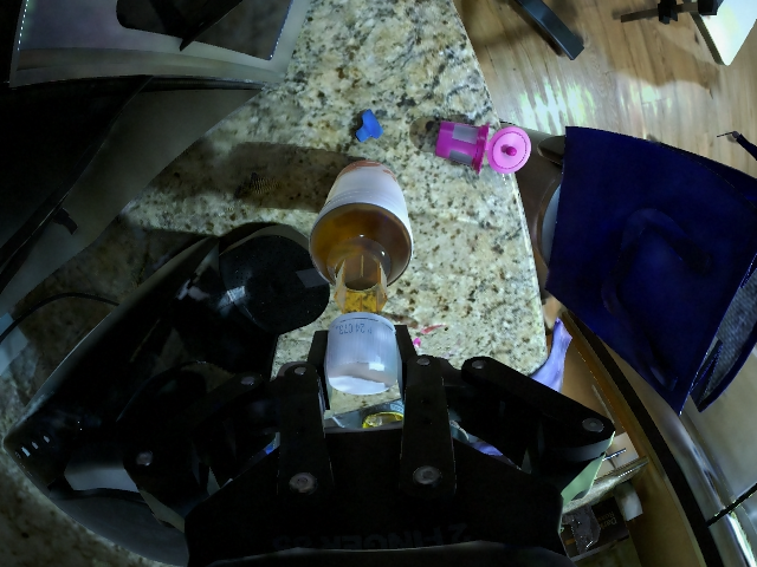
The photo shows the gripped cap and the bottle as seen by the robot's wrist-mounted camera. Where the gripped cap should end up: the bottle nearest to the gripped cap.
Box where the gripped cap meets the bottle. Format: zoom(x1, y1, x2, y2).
zoom(320, 260, 490, 430)
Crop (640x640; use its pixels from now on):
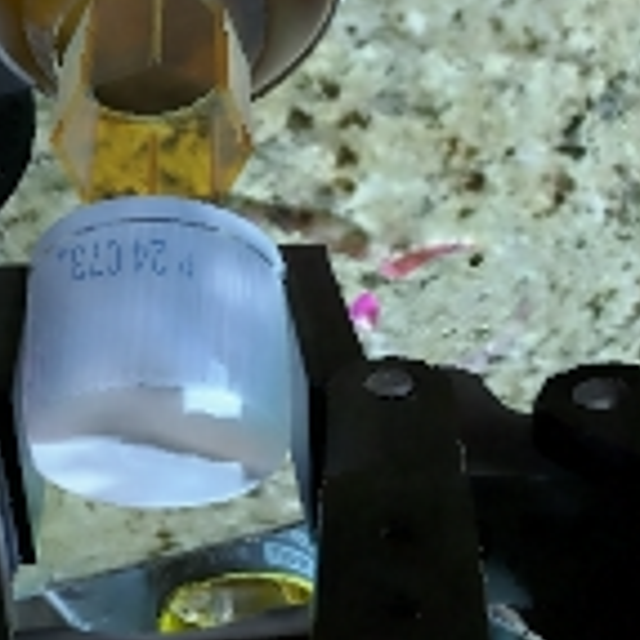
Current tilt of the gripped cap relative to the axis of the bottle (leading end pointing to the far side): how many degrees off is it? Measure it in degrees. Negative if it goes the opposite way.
-15.3
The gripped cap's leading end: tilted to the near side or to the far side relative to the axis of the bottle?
near side
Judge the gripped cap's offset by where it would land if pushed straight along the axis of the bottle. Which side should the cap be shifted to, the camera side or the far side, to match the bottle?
The camera side, 7.9 mm.
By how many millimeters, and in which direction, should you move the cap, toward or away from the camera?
7.9 mm toward the camera
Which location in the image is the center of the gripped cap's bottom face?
[156, 274]
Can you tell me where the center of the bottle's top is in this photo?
[151, 146]
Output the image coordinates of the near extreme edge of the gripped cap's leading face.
[162, 194]
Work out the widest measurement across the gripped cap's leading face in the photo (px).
253
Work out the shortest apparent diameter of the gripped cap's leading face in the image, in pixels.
148
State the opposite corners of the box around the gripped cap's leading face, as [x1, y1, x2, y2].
[30, 194, 283, 342]
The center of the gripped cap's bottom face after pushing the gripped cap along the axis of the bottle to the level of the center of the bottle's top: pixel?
[160, 197]
